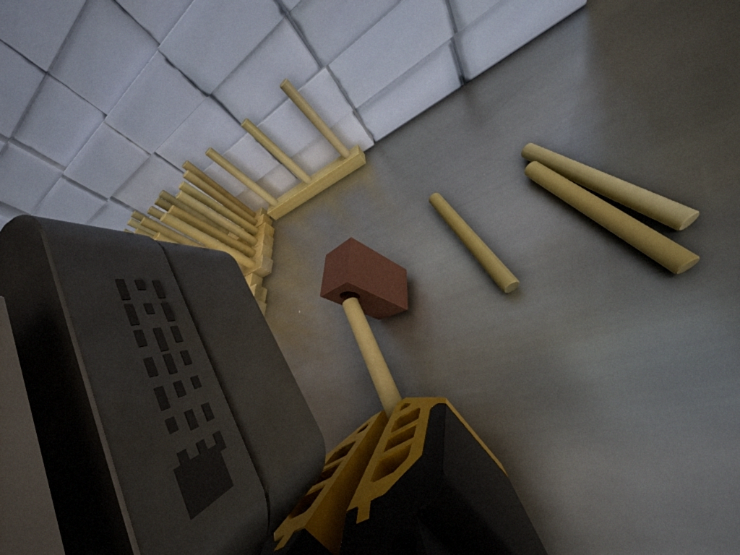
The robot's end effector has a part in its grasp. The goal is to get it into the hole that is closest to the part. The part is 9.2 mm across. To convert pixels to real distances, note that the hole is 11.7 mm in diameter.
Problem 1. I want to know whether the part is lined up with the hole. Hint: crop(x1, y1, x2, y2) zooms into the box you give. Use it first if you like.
crop(310, 270, 410, 370)
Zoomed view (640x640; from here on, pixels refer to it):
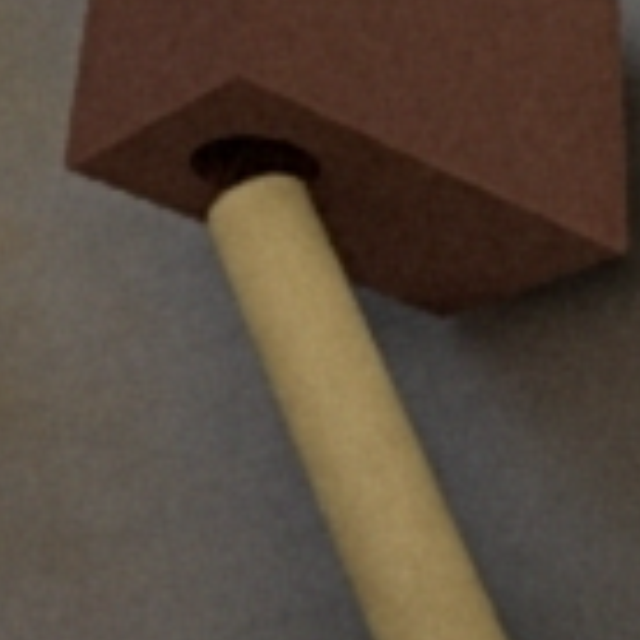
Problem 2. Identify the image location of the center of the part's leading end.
(254, 202)
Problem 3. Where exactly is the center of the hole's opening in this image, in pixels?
(255, 166)
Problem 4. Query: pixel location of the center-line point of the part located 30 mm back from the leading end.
(386, 513)
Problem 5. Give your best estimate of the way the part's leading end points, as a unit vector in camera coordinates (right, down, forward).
[-0.38, -0.77, 0.52]
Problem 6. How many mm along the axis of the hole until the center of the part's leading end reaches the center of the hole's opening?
4 mm
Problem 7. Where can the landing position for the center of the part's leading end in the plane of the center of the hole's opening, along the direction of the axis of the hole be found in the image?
(257, 165)
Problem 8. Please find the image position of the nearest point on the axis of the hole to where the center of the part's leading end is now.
(251, 203)
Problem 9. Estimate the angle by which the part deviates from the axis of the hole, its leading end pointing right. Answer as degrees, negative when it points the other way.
-24
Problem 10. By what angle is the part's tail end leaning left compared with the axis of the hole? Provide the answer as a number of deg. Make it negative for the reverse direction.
-24
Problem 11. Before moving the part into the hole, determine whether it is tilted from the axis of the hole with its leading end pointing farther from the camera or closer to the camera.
Farther
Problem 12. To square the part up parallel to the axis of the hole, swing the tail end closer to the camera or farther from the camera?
Farther
